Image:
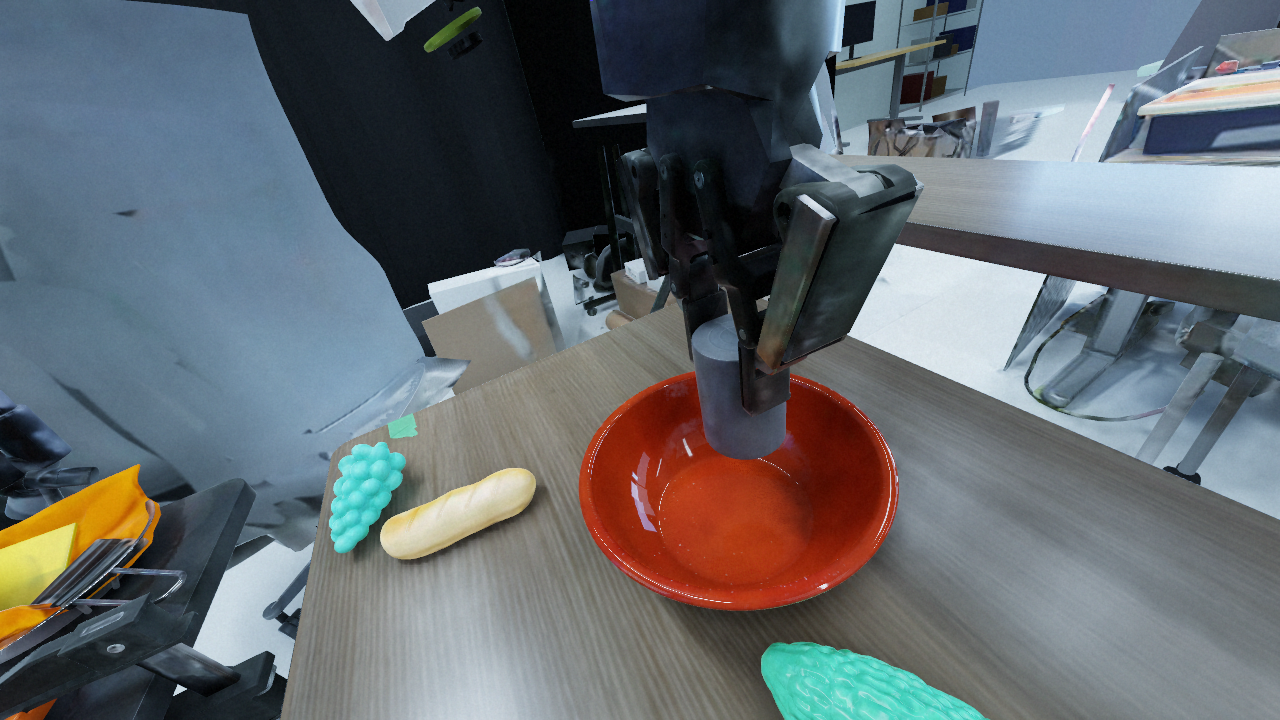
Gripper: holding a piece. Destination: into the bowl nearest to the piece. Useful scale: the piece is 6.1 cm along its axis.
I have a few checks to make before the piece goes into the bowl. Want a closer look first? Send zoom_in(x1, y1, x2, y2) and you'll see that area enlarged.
zoom_in(430, 50, 1100, 720)
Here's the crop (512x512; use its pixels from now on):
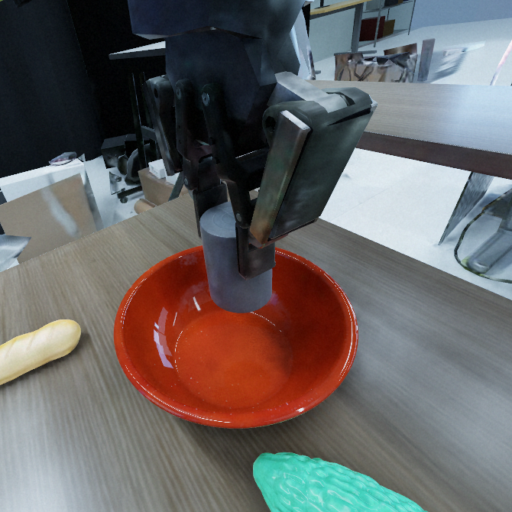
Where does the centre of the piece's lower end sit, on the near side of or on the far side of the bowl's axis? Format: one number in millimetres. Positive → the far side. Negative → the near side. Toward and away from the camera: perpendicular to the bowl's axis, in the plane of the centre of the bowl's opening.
9.4
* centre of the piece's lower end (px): (240, 290)
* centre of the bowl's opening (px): (225, 306)
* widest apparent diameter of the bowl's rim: 226 px
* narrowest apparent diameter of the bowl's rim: 169 px
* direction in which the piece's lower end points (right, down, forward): [0.18, 0.83, 0.53]
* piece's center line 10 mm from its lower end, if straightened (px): (239, 280)
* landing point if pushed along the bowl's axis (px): (240, 295)
